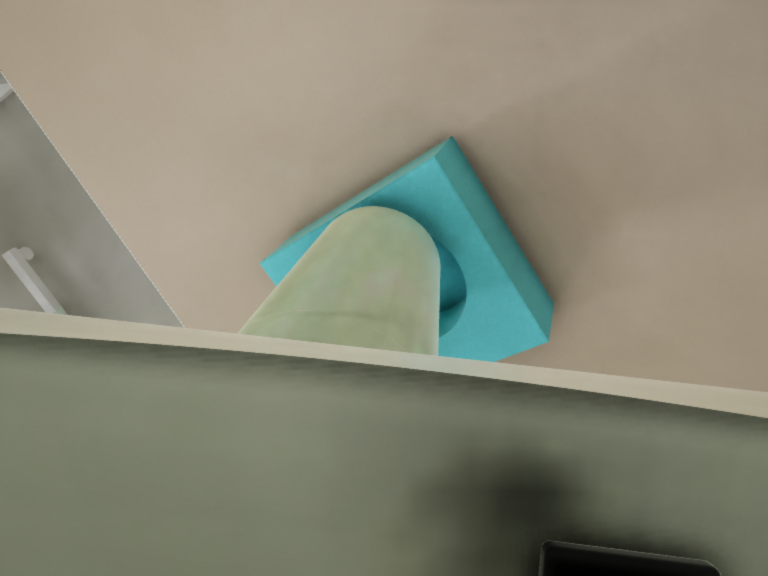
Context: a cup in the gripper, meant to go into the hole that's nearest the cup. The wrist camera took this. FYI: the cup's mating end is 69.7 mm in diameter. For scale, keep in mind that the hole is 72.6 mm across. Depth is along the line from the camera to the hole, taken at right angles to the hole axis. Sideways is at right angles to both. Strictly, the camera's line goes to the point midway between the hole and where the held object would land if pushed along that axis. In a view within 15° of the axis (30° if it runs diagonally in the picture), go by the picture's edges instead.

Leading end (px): (378, 263)
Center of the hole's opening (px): (401, 287)
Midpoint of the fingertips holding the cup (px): (428, 471)
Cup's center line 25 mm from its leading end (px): (369, 286)
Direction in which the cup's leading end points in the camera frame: [0.17, -0.50, 0.85]
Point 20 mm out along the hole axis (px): (390, 304)
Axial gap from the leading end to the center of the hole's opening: 11.6 mm
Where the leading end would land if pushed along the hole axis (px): (385, 253)

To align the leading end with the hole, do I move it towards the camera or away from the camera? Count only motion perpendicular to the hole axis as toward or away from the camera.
Away

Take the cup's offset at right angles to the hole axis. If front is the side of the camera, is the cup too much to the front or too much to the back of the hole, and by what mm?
Too much to the front, 11.9 mm.

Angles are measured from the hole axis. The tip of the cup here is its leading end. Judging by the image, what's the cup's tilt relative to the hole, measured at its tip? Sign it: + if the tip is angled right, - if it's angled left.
-8°

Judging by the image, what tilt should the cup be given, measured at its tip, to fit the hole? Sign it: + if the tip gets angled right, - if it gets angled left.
8°
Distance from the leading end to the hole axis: 21.1 mm
